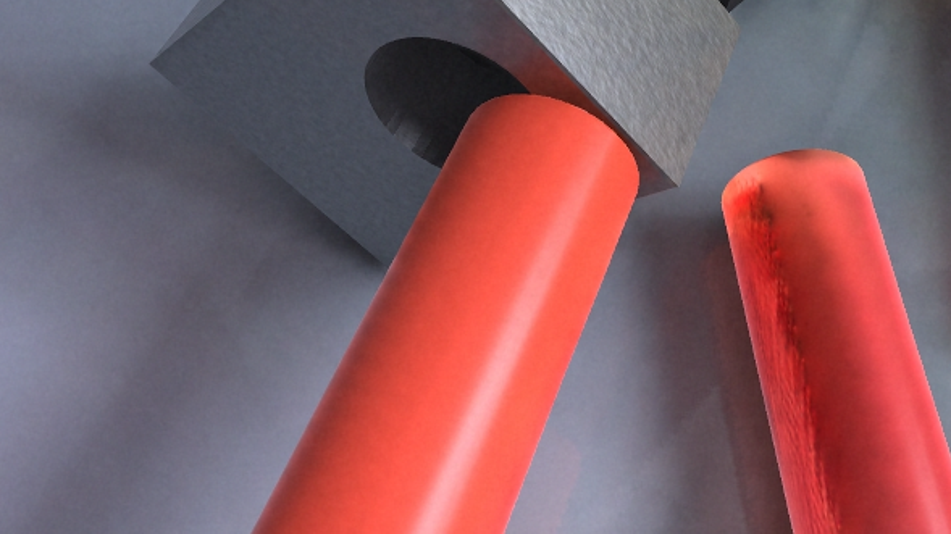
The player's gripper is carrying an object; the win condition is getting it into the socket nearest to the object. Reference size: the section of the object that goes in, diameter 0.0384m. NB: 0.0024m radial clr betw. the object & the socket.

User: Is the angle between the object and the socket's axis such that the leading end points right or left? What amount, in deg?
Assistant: Left, 0.5°
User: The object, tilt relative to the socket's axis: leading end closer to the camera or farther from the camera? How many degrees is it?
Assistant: Farther, 0.4°
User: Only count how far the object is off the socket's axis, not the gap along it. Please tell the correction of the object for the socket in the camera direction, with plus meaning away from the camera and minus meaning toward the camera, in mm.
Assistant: +6 mm
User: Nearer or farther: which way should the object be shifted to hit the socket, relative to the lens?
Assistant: Farther
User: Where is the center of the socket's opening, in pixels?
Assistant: (454, 113)
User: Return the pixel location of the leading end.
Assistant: (551, 157)
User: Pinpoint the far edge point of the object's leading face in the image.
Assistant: (524, 201)
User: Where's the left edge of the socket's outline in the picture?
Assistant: (365, 66)
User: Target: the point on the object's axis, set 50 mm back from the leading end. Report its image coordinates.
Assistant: (458, 354)
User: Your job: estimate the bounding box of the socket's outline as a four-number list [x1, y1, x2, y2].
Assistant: [364, 37, 549, 180]
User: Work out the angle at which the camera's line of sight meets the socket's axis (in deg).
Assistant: 53.7°
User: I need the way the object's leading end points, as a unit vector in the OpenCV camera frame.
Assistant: [0.40, -0.77, 0.50]
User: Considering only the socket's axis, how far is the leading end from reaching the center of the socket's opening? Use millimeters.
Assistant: 3 mm
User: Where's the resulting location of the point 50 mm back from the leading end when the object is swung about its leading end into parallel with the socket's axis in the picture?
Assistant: (455, 354)
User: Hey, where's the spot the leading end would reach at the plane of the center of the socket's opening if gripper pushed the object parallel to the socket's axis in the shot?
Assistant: (556, 147)
